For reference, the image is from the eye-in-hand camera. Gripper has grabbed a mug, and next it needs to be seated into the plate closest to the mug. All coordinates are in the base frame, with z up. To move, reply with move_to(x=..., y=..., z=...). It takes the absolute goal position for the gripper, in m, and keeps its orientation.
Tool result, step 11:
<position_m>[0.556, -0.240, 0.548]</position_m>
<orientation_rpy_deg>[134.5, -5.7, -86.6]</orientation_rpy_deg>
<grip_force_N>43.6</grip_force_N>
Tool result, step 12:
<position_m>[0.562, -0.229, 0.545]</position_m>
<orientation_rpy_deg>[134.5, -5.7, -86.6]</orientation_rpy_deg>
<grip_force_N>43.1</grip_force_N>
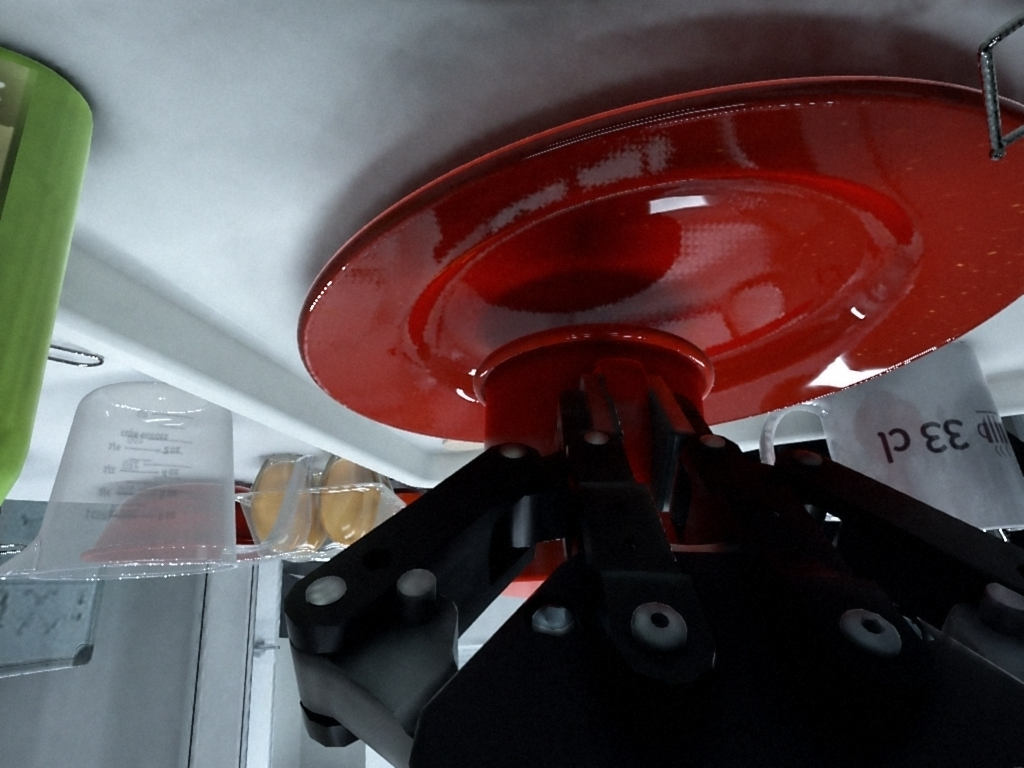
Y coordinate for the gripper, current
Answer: -0.229

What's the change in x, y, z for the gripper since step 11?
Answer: [0.006, 0.011, -0.003]

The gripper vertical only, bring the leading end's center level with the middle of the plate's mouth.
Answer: move_to(x=0.562, y=-0.229, z=0.540)

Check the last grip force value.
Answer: 43.1 N
